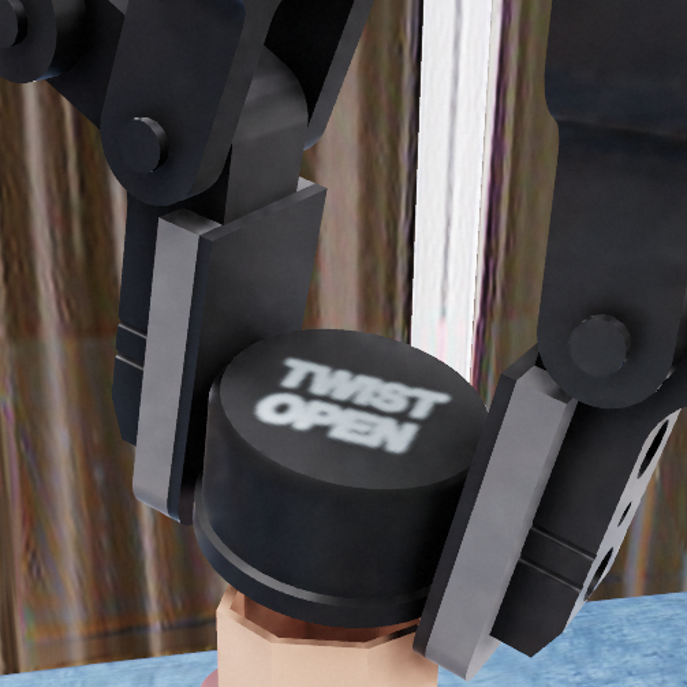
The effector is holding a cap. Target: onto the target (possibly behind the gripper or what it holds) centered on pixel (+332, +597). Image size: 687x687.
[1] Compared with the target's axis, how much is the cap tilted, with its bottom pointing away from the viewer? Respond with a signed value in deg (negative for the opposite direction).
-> 19
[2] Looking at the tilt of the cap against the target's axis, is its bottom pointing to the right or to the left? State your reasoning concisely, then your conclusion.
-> Bottom at (335, 526)
10 mm back along its center line: (349, 457)
If it were straight, that would be at (336, 442)
The difference has a component of 12.5 px to the right
At about 9.02 px/mm, that's 12.5 / 9.02 = 1.4 mm
Its top leans asin(1.4 / 10) = 8° that way, so its bottom points to the left
So: left
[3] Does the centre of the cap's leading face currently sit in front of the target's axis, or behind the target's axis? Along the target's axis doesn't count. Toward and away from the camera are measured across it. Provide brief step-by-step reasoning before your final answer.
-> Bottom at (335, 526), target at (332, 597)
Gap along the axis ≈ 8.7 mm
Pushed straight on, it lands at (334, 595)
Its miss has a component of 2.1 px away from the viewer
Scale that way ≈ 3.51 px/mm
Offset = 2.1 / 3.51 = 0.6 mm
So: behind
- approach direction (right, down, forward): [-0.01, 0.93, 0.38]
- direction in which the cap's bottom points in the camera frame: [-0.15, 0.74, 0.65]
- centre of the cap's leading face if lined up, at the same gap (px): (333, 527)
